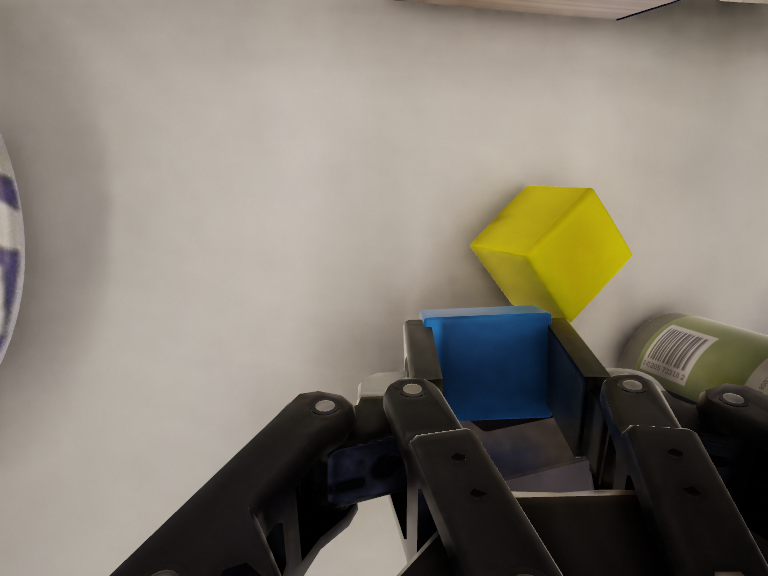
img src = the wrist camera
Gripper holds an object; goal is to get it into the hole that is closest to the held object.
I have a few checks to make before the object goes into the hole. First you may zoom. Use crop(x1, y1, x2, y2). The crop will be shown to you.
crop(290, 186, 680, 576)
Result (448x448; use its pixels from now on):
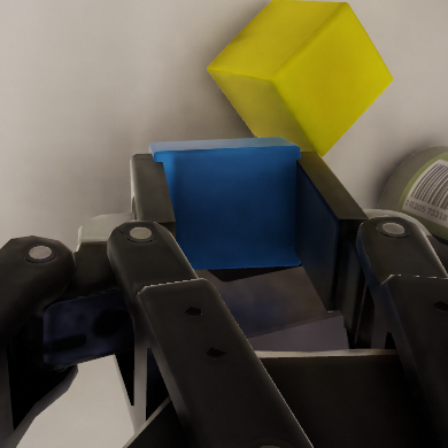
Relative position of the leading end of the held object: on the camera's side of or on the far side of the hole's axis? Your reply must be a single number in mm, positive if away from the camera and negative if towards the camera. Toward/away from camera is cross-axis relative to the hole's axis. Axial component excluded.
-24.8
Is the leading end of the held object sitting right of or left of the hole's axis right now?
Left
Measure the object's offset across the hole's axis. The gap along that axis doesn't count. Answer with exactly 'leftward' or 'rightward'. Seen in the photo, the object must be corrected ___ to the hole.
rightward
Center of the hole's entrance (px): (265, 257)
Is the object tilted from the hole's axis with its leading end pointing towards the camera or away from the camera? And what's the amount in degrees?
4° towards
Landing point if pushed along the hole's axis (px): (224, 294)
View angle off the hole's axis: 67°
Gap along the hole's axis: 9.4 mm
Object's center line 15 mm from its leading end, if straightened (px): (222, 202)
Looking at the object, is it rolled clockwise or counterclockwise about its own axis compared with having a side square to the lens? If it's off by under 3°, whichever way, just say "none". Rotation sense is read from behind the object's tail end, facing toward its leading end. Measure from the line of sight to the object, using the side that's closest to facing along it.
Counterclockwise
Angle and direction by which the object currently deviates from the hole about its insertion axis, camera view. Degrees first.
19° clockwise
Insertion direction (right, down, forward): [0.05, 0.98, 0.19]
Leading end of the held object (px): (223, 259)
